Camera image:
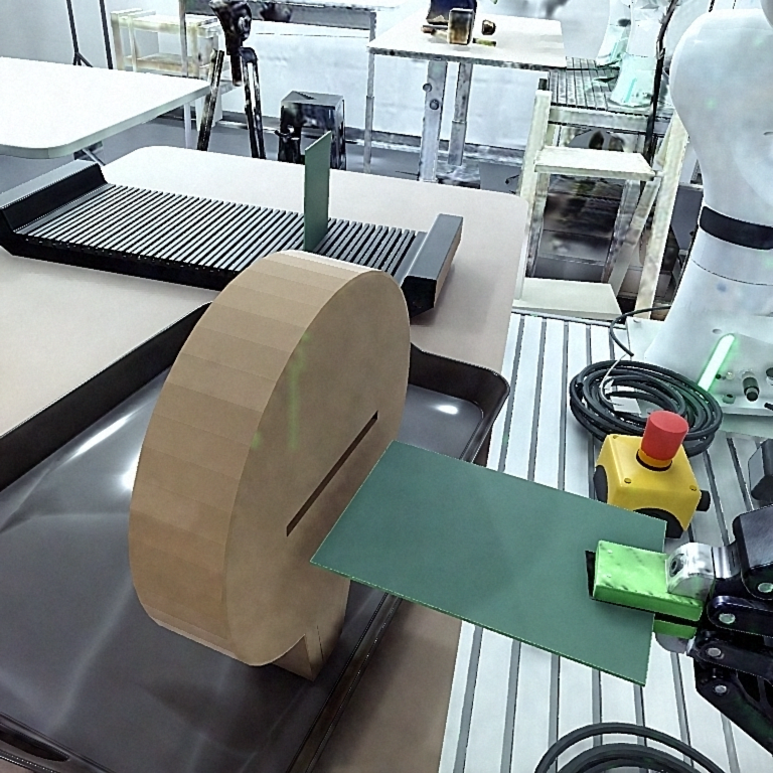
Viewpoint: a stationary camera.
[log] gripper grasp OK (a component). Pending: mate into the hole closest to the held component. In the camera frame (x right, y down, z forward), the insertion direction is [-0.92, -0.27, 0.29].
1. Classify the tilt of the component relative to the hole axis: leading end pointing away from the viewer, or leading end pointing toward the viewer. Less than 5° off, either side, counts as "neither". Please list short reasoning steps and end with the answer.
If it were straight, the component would be seen about 73° from end-on
It's seen about 73° from end-on
Its rear end leans 73 - 73 = 0°
Answer: neither
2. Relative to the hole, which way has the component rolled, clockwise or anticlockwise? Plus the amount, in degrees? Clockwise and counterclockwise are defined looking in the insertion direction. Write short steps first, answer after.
Across its leading end, its midline runs from [309, 562] to [392, 441]
Matched to the hole, that would run from [309, 561] to [392, 442]
So it's rolled about 1° anticlockwise
Answer: anticlockwise, 1°
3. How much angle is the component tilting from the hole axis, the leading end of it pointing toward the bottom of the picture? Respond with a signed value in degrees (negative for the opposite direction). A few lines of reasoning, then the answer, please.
Leading end at [355, 495]
50 mm back along its center line: [471, 533]
If it were straight, that would be at [471, 535]
The difference has a component of 2.0 px toward the top of the picture
At about 2.59 px/mm, that's 2.0 / 2.59 = 0.8 mm
Its rear end leans asin(0.8 / 50) = 1° that way, so its leading end points toward the bottom of the picture
Answer: 1
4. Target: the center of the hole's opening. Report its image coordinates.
[337, 466]
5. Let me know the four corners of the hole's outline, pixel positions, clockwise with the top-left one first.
[378, 409], [377, 419], [286, 537], [286, 526]
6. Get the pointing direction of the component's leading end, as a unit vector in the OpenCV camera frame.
[-0.92, -0.25, 0.30]
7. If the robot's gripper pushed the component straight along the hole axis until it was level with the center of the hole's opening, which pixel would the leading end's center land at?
[331, 487]
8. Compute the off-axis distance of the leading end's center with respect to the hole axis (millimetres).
8.8 mm
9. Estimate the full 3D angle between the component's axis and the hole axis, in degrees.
1°
